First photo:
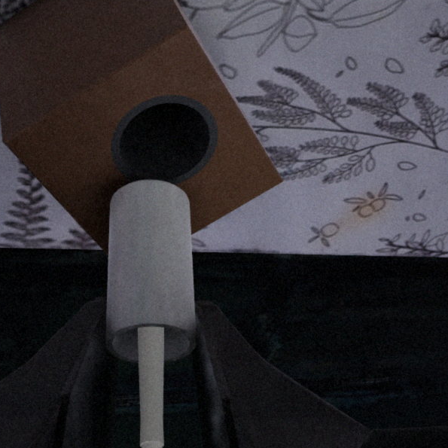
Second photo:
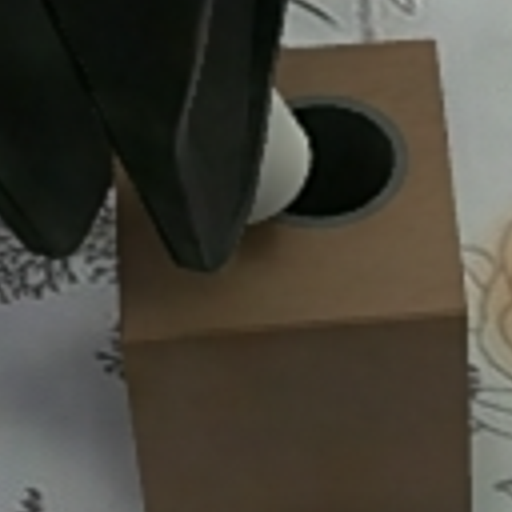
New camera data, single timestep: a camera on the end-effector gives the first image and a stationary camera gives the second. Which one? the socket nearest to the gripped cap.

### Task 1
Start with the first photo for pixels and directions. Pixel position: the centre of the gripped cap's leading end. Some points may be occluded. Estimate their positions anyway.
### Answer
(149, 201)
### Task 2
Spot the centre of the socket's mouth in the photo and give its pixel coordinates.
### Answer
(165, 143)
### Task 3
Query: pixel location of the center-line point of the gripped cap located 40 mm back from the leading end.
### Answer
(151, 399)
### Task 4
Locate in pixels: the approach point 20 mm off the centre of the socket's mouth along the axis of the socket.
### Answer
(189, 205)
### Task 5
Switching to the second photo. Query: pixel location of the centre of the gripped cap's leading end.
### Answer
(249, 170)
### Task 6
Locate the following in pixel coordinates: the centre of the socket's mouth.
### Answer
(320, 160)
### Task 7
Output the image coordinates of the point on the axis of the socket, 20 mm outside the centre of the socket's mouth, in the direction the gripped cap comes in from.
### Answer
(312, 49)
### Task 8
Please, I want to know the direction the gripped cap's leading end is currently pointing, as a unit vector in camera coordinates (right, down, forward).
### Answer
[0.19, 0.47, 0.86]
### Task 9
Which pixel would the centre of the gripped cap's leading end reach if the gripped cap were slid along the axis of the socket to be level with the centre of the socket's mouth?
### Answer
(252, 203)
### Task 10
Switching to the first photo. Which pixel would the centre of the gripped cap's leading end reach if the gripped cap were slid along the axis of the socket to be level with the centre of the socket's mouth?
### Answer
(143, 183)
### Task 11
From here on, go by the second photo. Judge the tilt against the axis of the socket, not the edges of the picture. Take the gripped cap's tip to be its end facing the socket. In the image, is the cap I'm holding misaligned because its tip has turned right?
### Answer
Yes
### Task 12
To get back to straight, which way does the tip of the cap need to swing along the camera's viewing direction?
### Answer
Toward the camera
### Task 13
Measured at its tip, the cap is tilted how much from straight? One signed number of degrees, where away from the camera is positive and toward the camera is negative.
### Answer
+8°
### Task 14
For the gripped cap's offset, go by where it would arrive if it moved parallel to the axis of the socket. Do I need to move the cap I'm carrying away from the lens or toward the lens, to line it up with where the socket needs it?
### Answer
I need to move it away from the lens.
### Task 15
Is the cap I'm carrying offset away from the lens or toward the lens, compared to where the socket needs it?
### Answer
It's offset toward the lens.
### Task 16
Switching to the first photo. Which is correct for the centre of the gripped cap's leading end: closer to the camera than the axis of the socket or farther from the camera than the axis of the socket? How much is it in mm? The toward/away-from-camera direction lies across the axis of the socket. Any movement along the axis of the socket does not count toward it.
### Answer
Farther, 8 mm
